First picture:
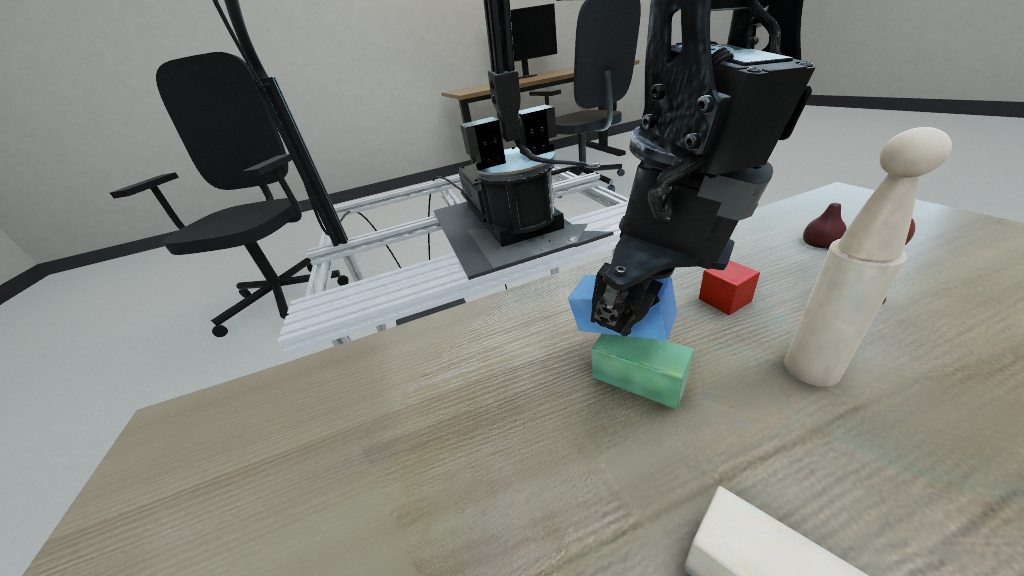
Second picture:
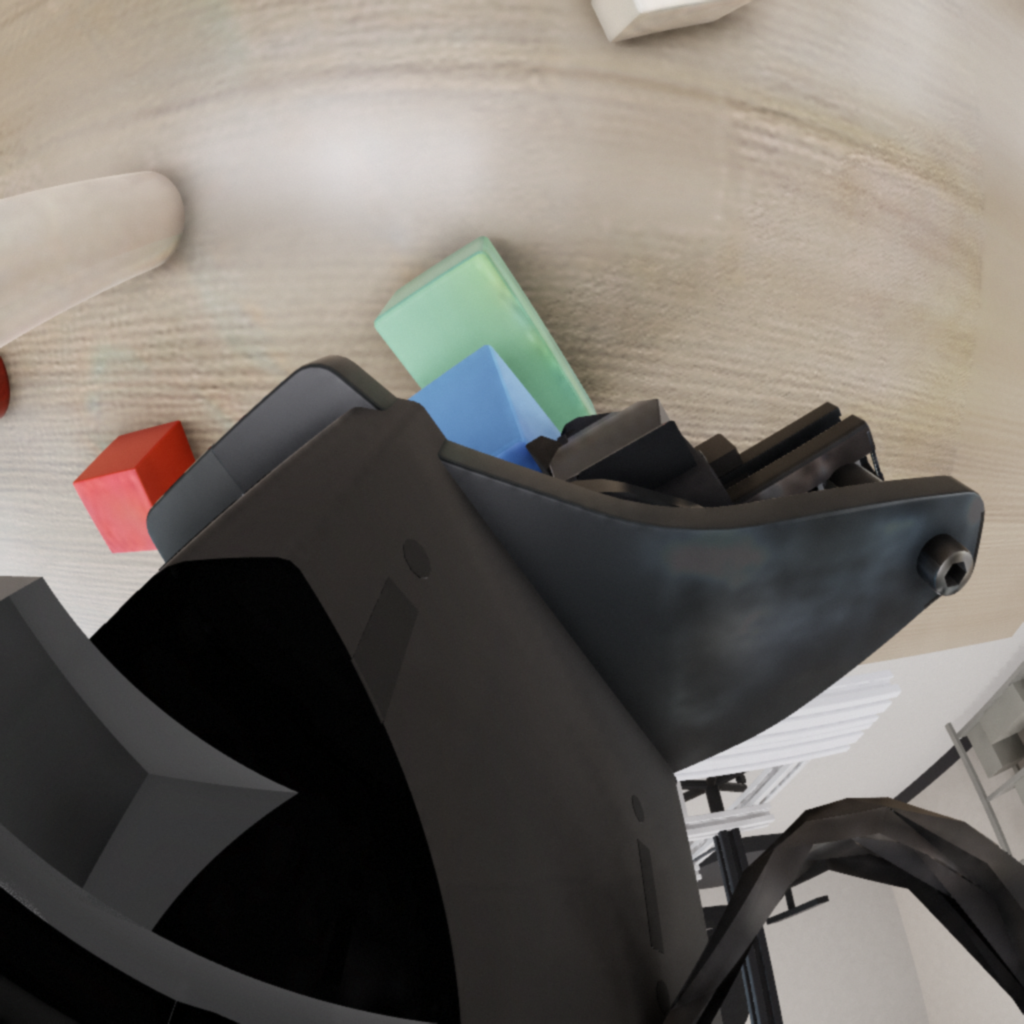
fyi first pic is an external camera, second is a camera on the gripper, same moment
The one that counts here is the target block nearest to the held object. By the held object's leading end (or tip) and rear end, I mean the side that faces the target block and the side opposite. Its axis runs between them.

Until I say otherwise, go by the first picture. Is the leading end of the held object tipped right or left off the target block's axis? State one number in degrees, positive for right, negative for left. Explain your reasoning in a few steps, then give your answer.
Leading end at (626, 322)
10 mm back along its center line: (623, 310)
If it were straight, that would be at (627, 310)
The difference has a component of 3.6 px left
At about 1.62 px/mm, that's 3.6 / 1.62 = 2.2 mm
Its rear end leans asin(2.2 / 10) = 13° that way, so its leading end points right
=> 13
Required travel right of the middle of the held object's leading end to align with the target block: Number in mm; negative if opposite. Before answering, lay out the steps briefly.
Leading end at (626, 322), target block at (641, 347)
Gap along the axis ≈ 14.0 mm
Pushed straight on, it lands at (625, 338)
Its miss has a component of 16.0 px left
Scale that way ≈ 1.58 px/mm
Offset = 16.0 / 1.58 = 10.1 mm
=> 10.1
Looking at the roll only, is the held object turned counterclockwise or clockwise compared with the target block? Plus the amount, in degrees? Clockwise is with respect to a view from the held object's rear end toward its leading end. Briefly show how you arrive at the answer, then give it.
Across its leading end, its midline runs from (586, 318) to (673, 327)
Matched to the target block, that would run from (587, 318) to (672, 328)
So it's rolled about 1° counterclockwise
=> 1° counterclockwise
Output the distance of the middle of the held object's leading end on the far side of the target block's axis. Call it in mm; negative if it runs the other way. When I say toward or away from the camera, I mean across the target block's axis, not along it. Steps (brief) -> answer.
The first picture: leading end at (626, 322), target block at (641, 347)
The second picture: leading end at (513, 472), target block at (499, 392)
Let g be the gap along the axis, d the offset away from the first picture's camera, and s the offset to the right in the first picture
s ≈ -10.1 mm
In the first picture it looks 15.2 mm out along the axis: 0.72 g + 0.69 d + 0.02 s = 15.2
In the second picture it looks 2.1 mm across the axis (right is positive): -0.68 d - 0.73 s = 2.1
Solving: g = 14.0 mm, d = 7.8 mm
=> 7.8
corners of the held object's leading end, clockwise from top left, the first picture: (594, 306), (678, 313), (666, 343), (578, 331)
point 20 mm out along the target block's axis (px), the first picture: (643, 324)
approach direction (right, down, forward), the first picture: [0.15, 0.82, 0.55]
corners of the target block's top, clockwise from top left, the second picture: (368, 323), (485, 247), (614, 456), (511, 509)
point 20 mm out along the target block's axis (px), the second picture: (501, 434)
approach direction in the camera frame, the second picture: [-0.04, -0.59, 0.80]
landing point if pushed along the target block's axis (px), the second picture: (510, 440)
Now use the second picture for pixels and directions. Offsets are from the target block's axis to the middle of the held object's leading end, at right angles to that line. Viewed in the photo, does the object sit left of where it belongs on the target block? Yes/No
No
